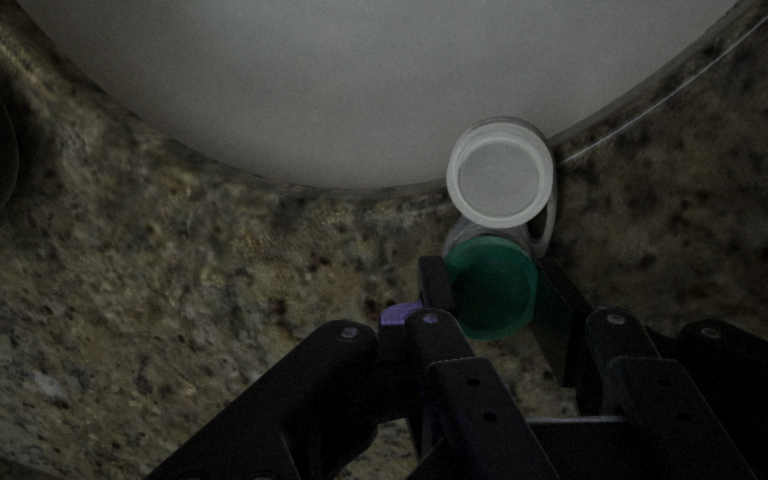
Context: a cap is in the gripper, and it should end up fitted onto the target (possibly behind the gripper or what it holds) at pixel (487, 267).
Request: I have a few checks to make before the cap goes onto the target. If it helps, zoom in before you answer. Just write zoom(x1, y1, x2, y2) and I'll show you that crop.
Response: zoom(420, 180, 610, 370)
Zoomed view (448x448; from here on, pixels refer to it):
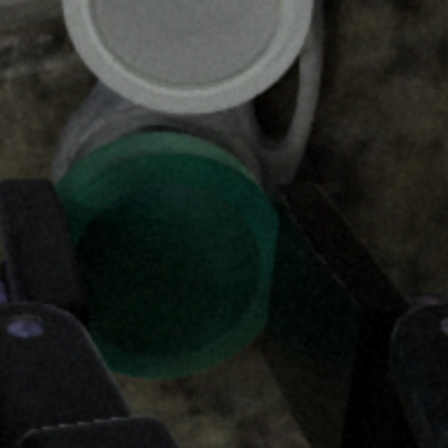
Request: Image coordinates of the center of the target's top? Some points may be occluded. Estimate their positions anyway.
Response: (158, 206)
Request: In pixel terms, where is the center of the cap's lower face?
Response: (152, 242)
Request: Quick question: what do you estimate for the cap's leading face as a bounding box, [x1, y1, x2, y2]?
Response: [34, 131, 270, 347]
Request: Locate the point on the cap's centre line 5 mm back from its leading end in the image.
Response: (159, 258)
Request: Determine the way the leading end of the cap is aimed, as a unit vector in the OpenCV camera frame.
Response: [-0.01, -0.33, 0.94]
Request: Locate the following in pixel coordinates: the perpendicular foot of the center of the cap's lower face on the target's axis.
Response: (148, 245)
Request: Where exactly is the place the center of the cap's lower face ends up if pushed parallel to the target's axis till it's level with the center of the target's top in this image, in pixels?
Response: (161, 203)
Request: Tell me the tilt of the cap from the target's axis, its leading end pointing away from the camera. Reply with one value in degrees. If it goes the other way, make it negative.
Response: +11
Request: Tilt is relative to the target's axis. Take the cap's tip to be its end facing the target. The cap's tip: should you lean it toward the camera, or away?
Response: toward
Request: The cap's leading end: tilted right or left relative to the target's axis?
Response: Left
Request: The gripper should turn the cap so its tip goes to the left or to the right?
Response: So the tip goes to the right.
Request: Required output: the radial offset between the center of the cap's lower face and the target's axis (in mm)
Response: 1
